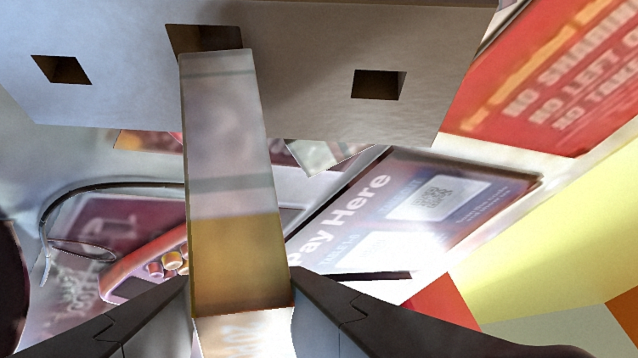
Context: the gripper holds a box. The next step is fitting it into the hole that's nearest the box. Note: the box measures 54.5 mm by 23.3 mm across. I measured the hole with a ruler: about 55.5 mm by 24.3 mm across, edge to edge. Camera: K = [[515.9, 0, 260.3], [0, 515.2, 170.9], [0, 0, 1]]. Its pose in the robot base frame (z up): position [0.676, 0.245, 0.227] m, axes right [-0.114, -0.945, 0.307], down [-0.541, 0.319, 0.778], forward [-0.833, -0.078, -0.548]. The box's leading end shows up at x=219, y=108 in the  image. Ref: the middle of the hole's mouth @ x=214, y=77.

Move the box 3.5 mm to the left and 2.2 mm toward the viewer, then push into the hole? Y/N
No. Tilt the box's tail end 11° to the left and 12° away from the viewer, pivoting on its leading end. Twist it 5° anticlockwise, as seen from its tail end. Then make that move, and push it straight in.
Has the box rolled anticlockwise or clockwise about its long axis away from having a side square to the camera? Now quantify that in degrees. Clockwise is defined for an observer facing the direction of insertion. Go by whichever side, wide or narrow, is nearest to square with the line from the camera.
1° clockwise
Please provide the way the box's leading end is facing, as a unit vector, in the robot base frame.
[-0.02, -0.18, -0.98]
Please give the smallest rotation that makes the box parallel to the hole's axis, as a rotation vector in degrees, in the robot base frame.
[-14, -8, 2]
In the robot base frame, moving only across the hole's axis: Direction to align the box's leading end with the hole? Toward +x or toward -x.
+x
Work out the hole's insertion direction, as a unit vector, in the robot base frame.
[0.12, -0.42, -0.90]
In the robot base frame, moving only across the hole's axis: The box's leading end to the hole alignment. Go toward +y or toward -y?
+y
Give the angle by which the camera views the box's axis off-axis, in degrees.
48
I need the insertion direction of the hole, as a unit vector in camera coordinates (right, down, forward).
[0.11, -0.90, 0.43]
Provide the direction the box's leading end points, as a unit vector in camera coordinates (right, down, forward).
[-0.12, -0.81, 0.57]
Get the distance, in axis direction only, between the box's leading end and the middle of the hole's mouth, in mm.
11.2
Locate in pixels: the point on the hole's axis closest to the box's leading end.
x=210, y=103
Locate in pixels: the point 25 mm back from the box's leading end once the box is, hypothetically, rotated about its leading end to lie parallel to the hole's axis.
x=208, y=171
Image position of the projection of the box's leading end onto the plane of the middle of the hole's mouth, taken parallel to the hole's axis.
x=223, y=83
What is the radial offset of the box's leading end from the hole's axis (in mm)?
4.1
